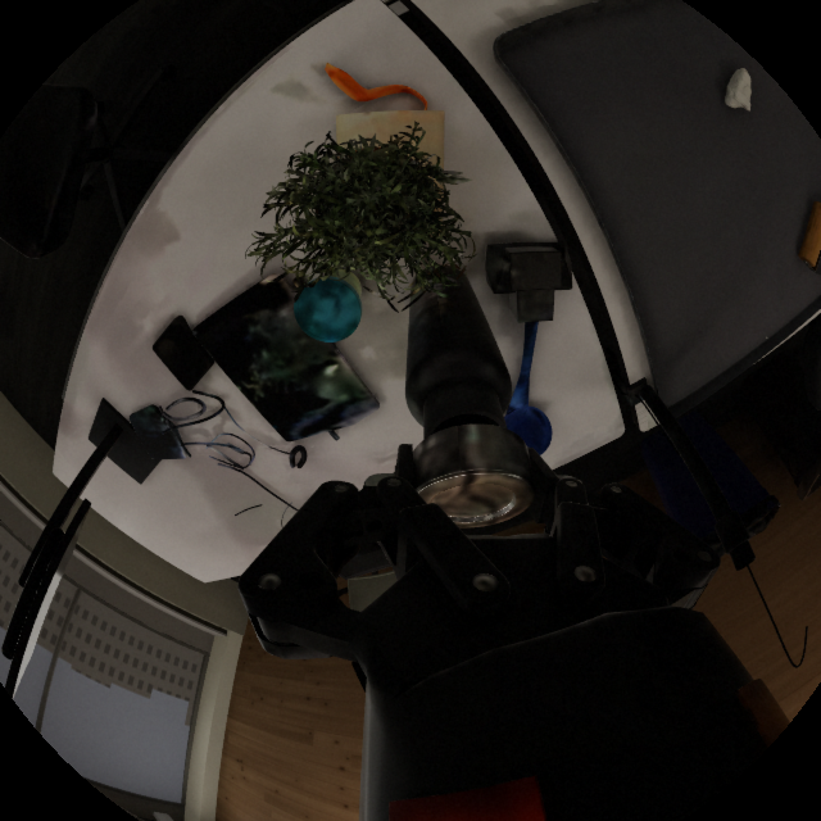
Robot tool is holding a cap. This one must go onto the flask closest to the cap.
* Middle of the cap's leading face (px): [469, 460]
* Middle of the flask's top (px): [466, 443]
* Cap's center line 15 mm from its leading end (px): [472, 488]
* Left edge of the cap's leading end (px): [411, 467]
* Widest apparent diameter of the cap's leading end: 118 px
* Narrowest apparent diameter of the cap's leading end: 65 px
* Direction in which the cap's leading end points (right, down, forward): [0.02, -0.74, 0.67]
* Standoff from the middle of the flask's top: 26 mm
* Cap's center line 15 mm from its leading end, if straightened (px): [473, 485]

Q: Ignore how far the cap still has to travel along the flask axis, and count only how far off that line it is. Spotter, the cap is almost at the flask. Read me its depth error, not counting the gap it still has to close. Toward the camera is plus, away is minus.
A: +14 mm

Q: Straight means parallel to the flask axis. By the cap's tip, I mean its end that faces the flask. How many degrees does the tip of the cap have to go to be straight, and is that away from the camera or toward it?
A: 9°, away from the camera

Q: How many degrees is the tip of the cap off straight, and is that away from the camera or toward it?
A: 9°, toward the camera

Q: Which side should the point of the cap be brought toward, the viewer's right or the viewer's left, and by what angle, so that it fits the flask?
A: The viewer's left, 3°
